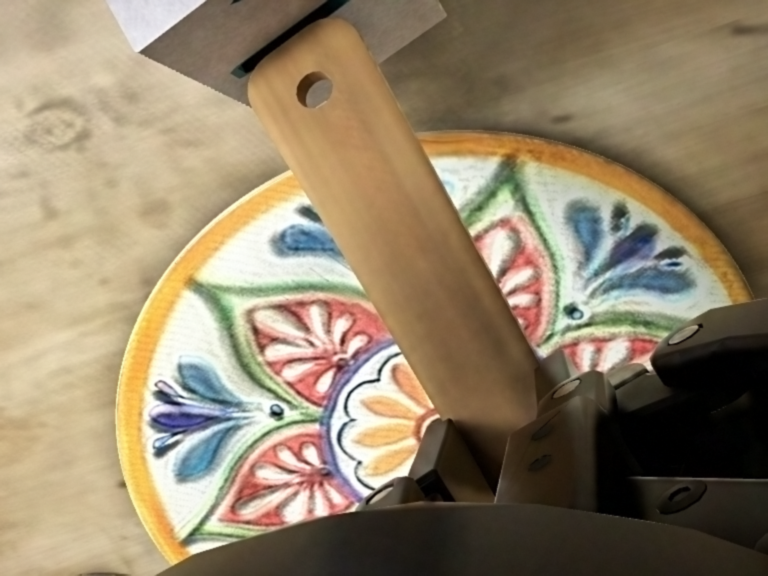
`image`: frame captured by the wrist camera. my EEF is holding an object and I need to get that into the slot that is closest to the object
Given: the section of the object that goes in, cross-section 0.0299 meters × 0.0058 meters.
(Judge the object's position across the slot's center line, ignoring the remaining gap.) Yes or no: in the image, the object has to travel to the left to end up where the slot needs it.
No
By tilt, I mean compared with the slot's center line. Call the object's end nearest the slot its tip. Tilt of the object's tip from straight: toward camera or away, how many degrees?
Away, 7°
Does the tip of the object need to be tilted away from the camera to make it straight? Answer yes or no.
no
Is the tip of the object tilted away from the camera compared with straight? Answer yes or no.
yes
